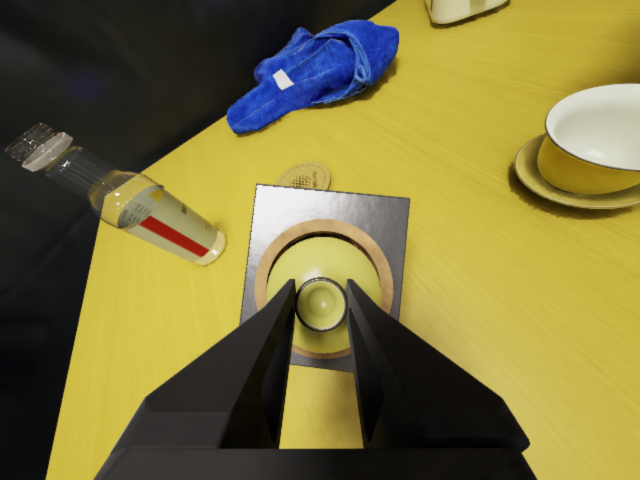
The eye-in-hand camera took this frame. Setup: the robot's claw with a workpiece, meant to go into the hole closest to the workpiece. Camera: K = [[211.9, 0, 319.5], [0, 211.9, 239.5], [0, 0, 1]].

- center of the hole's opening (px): (322, 287)
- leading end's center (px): (323, 293)
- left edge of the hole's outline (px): (266, 287)
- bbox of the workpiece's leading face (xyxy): [267, 237, 380, 352]
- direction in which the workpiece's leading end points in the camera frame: [0.05, 0.07, 1.00]
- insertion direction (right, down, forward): [0.04, 0.04, 1.00]
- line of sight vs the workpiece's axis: 10 degrees
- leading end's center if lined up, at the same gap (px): (322, 288)
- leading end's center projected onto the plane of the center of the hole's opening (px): (323, 292)
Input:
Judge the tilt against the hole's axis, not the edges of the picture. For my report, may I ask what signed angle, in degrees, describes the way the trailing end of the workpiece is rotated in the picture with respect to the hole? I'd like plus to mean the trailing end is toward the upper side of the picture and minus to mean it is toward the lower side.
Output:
+2°
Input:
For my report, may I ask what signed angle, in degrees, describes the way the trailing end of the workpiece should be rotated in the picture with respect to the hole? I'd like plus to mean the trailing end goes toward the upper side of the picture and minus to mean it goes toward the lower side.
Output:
-2°
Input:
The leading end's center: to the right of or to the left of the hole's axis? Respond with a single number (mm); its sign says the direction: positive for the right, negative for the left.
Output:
+0.2
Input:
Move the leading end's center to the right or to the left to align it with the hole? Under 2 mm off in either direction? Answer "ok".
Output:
ok
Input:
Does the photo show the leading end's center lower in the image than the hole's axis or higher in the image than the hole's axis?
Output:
lower
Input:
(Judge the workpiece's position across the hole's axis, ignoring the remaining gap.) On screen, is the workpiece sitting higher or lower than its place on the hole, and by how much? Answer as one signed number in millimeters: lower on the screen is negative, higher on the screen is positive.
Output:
-3.4 mm
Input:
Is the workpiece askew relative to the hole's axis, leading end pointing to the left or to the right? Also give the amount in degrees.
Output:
1 degree right
